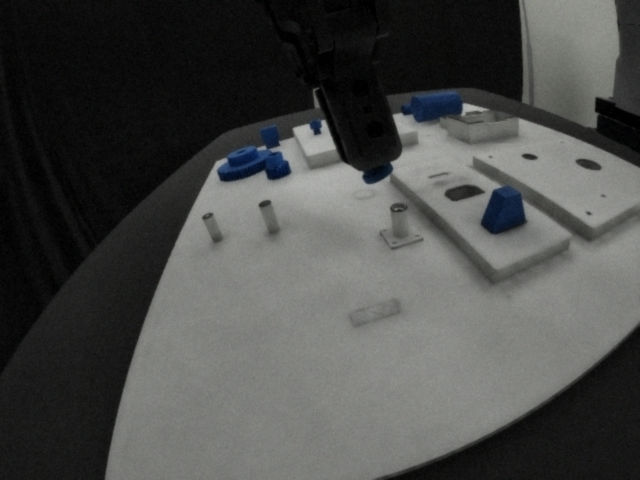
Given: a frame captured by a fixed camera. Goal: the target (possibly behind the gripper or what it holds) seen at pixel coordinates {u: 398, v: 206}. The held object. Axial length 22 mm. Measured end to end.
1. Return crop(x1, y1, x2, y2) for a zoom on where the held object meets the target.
crop(330, 140, 430, 240)
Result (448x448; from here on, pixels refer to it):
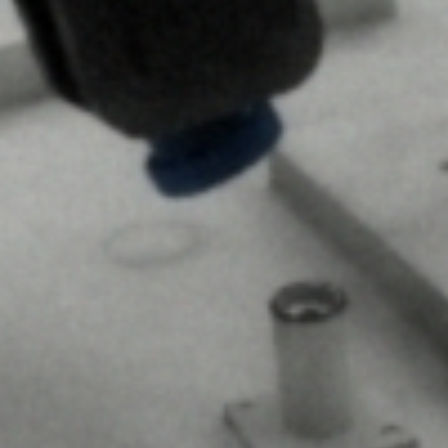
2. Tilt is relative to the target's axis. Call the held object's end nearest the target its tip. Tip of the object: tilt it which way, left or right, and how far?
21° to the left
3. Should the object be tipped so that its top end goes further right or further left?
right
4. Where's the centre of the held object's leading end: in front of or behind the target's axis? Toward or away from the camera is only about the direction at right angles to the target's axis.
In front
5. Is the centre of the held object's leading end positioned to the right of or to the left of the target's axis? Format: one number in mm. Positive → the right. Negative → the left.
-7.1
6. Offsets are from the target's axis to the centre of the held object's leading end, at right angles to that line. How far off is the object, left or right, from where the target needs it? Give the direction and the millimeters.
7.1 mm left
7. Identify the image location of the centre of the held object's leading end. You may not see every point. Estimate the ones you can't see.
[222, 160]
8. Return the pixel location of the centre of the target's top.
[308, 298]
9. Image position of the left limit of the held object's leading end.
[158, 192]
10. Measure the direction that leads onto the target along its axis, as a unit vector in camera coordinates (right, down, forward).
[0.22, 0.81, 0.54]
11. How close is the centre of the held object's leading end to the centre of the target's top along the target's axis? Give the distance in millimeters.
17.8 mm
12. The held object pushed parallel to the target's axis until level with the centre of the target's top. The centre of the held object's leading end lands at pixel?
[242, 316]
